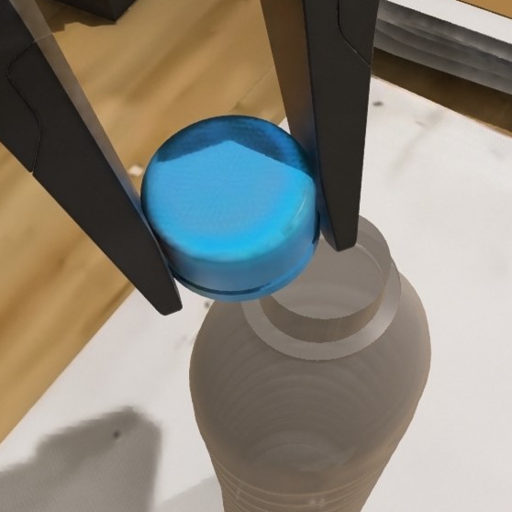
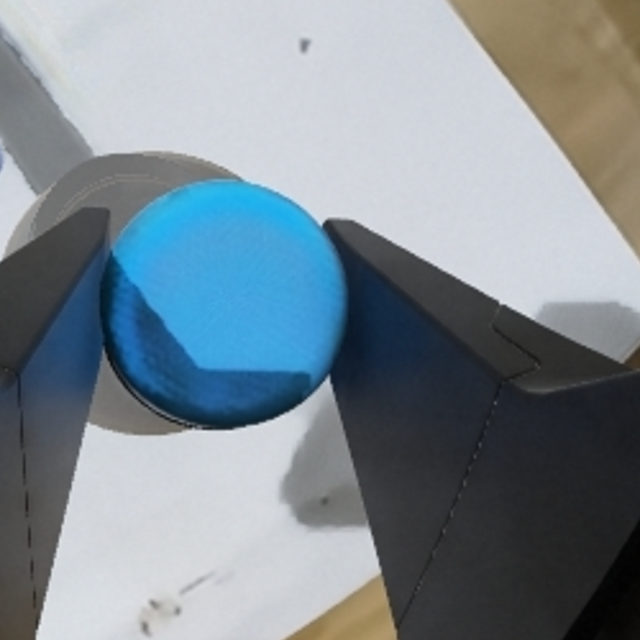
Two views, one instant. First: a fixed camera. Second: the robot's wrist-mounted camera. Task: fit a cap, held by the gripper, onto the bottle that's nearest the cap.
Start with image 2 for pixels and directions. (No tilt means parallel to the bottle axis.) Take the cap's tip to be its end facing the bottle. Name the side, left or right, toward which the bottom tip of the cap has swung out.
left

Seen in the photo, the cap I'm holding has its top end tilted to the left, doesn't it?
No

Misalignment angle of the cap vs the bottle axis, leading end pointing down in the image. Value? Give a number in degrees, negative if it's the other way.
3

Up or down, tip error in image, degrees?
Down 3°

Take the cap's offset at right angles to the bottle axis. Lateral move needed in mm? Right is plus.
-13.1 mm

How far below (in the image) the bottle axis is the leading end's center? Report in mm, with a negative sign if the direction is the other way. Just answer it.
12.1

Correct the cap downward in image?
No
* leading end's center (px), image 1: [239, 227]
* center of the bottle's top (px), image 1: [325, 260]
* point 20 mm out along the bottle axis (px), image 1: [326, 199]
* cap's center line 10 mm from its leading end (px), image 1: [231, 200]
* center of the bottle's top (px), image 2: [122, 237]
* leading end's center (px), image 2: [213, 317]
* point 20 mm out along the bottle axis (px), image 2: [111, 207]
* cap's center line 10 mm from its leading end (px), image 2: [223, 306]
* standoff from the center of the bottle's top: 3.1 mm
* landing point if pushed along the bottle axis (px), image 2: [212, 318]
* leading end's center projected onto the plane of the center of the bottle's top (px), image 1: [240, 236]

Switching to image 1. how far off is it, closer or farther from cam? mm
farther, 7.1 mm

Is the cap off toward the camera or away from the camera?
away from the camera
